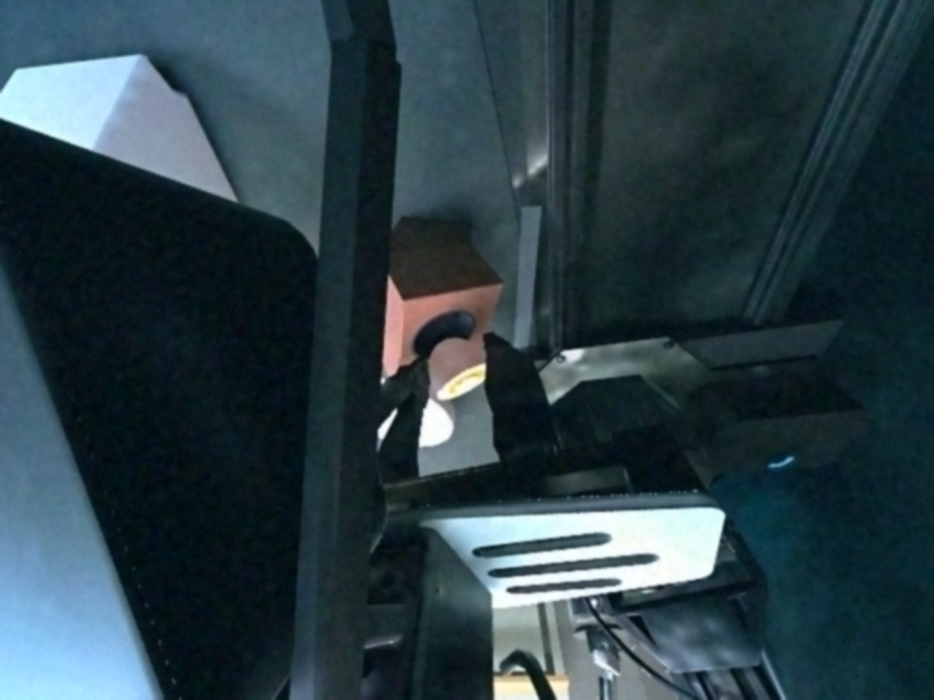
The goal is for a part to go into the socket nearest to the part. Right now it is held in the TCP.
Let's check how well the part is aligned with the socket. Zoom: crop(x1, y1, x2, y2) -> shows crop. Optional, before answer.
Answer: crop(350, 280, 500, 430)
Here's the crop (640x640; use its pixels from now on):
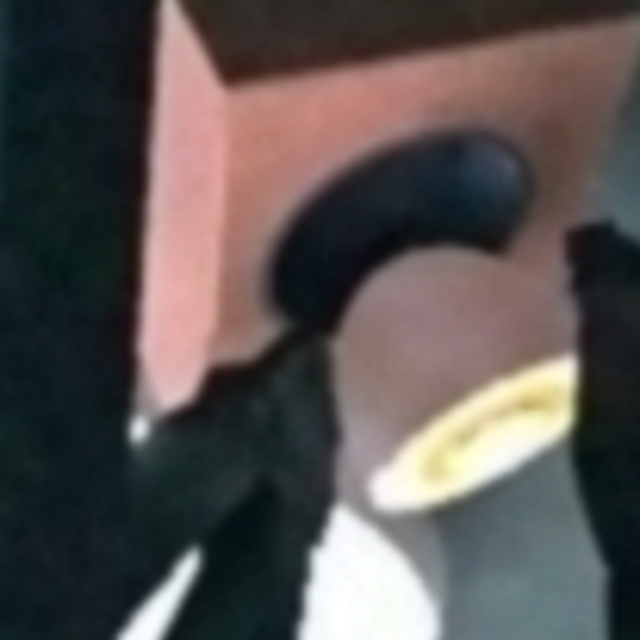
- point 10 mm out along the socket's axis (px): (431, 293)
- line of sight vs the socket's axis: 55°
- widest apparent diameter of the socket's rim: 277 px
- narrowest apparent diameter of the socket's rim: 160 px
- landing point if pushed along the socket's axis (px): (393, 265)
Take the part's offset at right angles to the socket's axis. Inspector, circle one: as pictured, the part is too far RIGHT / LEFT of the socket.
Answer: Left
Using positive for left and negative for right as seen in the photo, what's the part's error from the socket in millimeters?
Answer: +2.6 mm
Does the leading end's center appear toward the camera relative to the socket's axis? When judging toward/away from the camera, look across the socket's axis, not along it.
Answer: no
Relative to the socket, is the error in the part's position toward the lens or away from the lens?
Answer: Away from the lens
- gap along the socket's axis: 0.0008 m
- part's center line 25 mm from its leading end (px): (479, 412)
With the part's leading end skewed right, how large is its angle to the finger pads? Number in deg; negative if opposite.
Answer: -20
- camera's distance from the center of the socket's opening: 18.8 cm
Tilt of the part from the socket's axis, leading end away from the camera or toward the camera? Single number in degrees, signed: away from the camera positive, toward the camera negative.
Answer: -9
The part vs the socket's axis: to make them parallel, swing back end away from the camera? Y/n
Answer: no
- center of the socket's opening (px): (401, 242)
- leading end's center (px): (395, 269)
